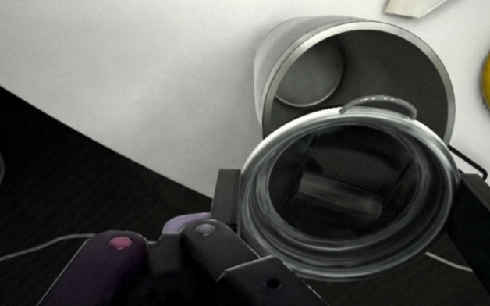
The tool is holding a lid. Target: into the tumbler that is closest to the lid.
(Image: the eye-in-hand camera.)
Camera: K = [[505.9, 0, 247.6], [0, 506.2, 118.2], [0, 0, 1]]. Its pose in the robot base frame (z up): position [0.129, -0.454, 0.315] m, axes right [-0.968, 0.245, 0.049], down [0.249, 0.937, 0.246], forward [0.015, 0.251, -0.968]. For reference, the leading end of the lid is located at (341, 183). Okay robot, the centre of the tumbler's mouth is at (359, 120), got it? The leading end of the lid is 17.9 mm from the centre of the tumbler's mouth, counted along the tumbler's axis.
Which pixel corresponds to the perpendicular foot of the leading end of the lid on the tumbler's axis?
(373, 134)
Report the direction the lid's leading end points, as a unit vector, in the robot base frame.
[-0.14, -0.29, -0.95]
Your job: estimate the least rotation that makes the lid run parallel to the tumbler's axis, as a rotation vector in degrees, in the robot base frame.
[17, -8, 0]
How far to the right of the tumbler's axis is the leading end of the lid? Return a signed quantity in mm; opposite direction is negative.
-10.0
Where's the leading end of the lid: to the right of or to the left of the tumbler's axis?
left
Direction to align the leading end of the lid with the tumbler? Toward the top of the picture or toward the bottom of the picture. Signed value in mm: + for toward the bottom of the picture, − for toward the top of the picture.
-17.1
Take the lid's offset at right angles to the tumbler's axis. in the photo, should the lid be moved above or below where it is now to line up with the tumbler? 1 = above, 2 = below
1
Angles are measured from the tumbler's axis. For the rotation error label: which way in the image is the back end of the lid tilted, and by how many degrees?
Left, 4°
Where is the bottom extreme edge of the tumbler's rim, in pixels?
(354, 204)
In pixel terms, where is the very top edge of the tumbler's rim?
(364, 28)
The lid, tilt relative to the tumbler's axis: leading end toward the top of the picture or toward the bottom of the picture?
up
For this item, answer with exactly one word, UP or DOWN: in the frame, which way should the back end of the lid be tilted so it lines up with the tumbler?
UP
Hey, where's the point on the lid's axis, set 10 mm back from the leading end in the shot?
(345, 203)
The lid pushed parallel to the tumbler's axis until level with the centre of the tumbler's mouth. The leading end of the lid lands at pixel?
(330, 165)
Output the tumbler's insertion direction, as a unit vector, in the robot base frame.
[0.00, 0.00, -1.00]
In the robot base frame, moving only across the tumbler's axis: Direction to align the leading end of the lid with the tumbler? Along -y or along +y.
-y
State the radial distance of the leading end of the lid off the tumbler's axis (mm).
19.8 mm
